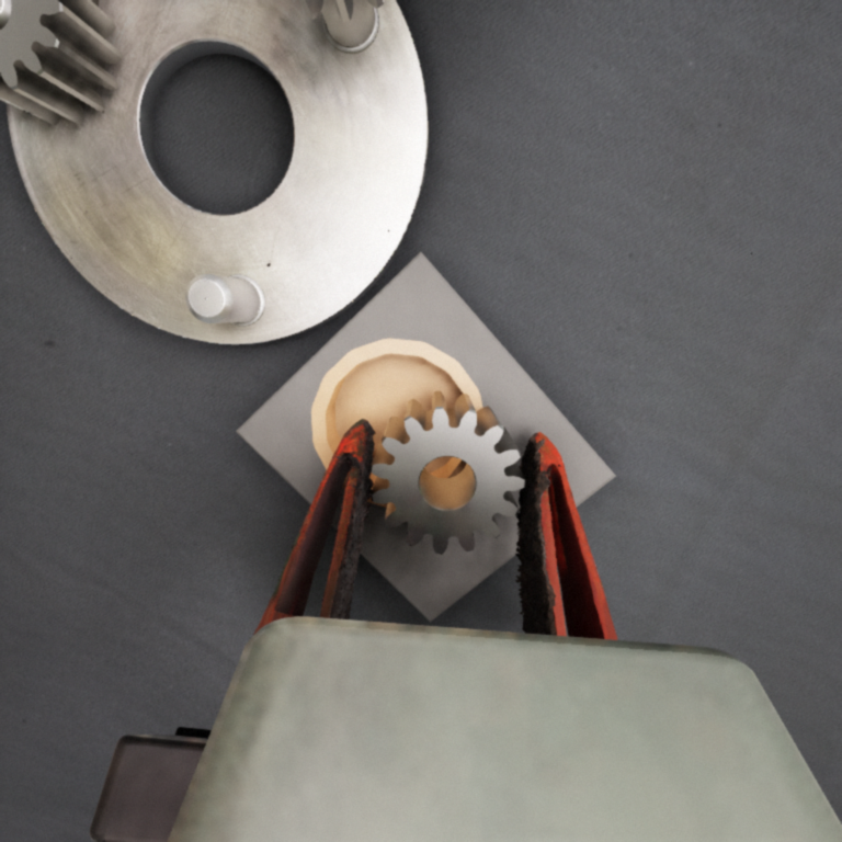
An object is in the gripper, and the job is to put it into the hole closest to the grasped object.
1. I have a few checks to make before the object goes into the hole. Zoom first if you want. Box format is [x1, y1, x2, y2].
[220, 220, 630, 630]
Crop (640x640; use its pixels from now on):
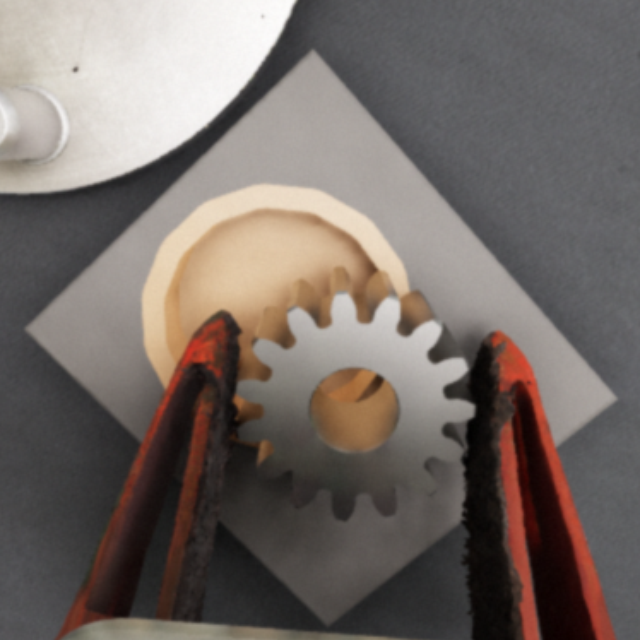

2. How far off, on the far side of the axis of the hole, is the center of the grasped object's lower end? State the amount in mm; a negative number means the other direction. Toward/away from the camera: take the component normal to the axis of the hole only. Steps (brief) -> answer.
Leading end at (349,367), hole at (277,322)
Gap along the axis ≈ 2.4 mm
Pushed straight in, it lands at (349,363)
Its miss has a component of 34.0 px away from the camera
Scale that way ≈ 4.63 px/mm
Offset = 34.0 / 4.63 = 7.3 mm
Answer: +7.3

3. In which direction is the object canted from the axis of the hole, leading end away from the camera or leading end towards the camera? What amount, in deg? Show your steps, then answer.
If it were straight, the object would be seen about 17° from end-on
It's seen about 18° from end-on
Its tail end leans 18 - 17 = 1° away from the camera, so its leading end points towards the camera
Answer: Towards, 1°

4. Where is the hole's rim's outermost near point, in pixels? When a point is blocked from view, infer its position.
(287,207)

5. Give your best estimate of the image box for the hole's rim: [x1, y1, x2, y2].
[165, 208, 391, 428]

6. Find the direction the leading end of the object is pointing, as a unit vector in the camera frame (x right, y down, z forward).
[0.02, -0.23, 0.97]

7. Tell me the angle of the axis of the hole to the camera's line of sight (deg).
14°

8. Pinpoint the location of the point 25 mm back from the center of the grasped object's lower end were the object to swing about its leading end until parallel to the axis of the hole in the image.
(352,410)
